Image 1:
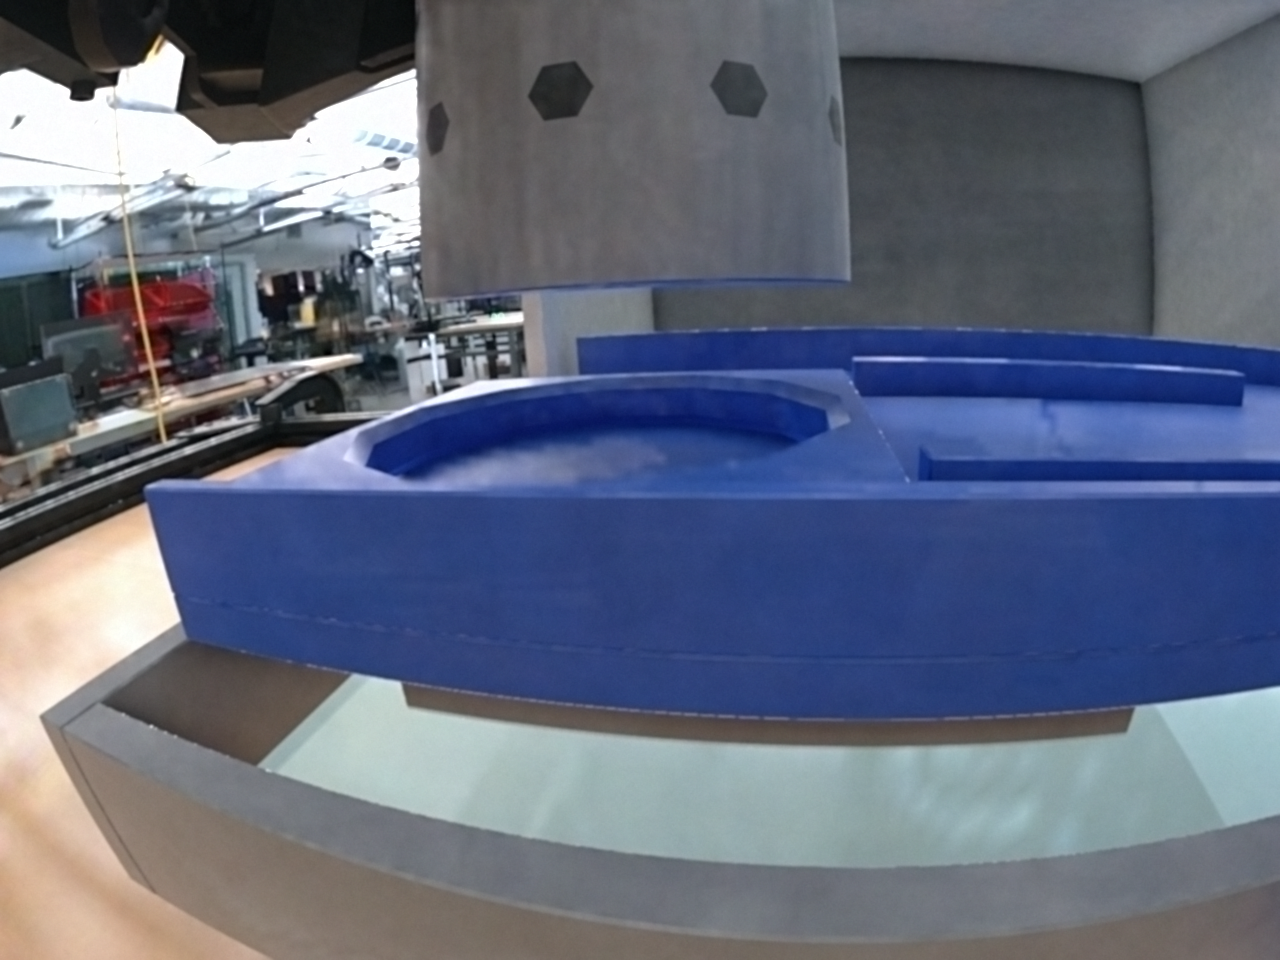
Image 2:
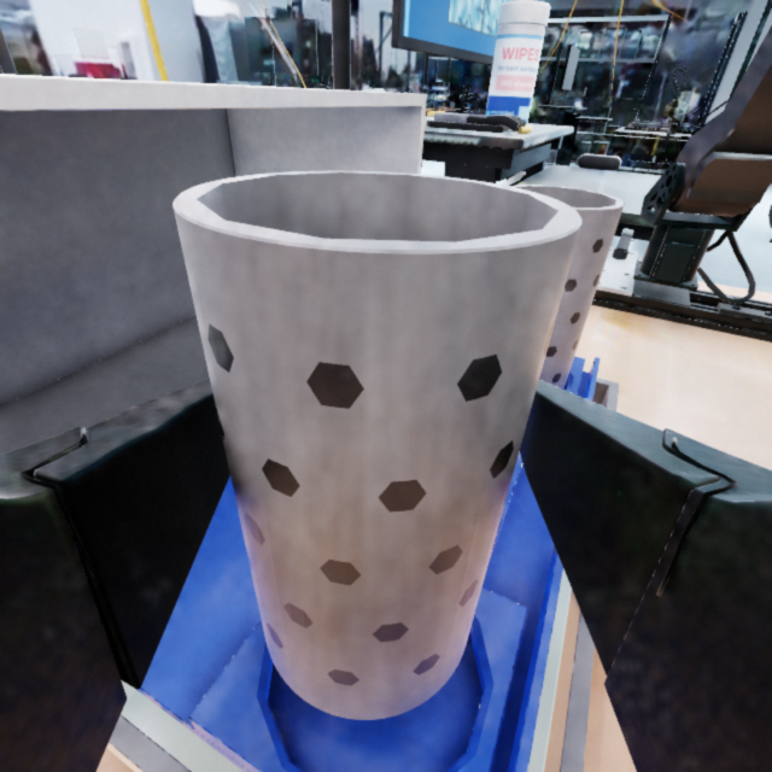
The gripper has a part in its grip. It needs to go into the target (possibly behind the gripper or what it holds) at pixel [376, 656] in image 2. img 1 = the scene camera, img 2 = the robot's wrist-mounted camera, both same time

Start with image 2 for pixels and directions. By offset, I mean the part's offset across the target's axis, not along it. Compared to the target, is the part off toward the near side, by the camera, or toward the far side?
Toward the far side, 7.6 mm.
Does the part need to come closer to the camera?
Yes.
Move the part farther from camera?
No
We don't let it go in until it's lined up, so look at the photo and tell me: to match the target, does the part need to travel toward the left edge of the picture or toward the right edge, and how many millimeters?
Toward the right edge, 3.1 mm
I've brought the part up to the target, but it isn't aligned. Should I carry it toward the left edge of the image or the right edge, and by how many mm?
The right edge, 3.1 mm
